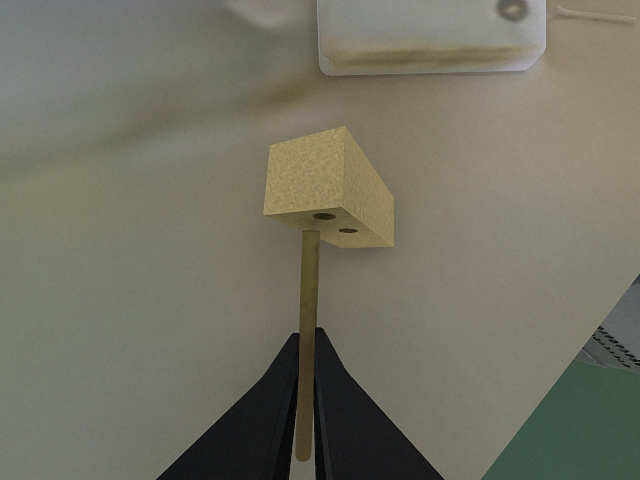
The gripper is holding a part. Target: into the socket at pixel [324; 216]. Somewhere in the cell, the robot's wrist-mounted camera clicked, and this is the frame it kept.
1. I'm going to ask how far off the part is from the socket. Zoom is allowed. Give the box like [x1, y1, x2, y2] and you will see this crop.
[260, 190, 380, 310]
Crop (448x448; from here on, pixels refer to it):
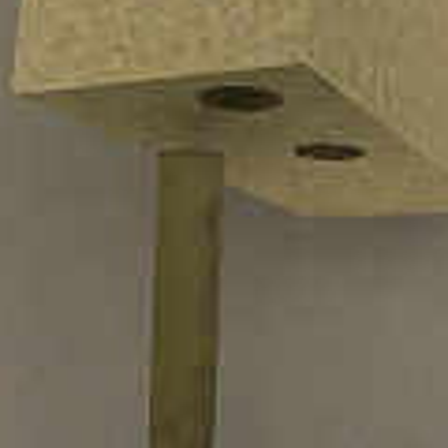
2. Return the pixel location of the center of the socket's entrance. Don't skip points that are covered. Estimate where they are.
[240, 99]
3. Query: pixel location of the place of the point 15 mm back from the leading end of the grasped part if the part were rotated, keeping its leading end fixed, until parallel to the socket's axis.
[182, 301]
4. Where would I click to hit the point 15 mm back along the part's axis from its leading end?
[186, 297]
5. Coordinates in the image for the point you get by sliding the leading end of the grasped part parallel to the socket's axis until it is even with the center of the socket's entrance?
[193, 120]
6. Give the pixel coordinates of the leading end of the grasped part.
[191, 152]
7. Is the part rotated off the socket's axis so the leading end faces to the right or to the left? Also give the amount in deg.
1.1° left
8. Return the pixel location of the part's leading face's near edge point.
[191, 156]
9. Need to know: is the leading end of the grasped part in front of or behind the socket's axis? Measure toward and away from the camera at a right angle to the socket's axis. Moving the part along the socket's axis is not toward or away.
behind
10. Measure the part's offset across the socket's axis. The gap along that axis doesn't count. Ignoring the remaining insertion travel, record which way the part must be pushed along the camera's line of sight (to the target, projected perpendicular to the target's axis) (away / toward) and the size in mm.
Toward, 8.7 mm
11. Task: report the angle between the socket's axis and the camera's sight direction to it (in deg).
73.9
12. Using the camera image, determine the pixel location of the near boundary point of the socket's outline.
[242, 86]
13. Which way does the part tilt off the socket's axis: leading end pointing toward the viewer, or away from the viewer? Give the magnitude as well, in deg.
19.1° toward
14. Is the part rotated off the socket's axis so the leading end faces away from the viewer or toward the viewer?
toward
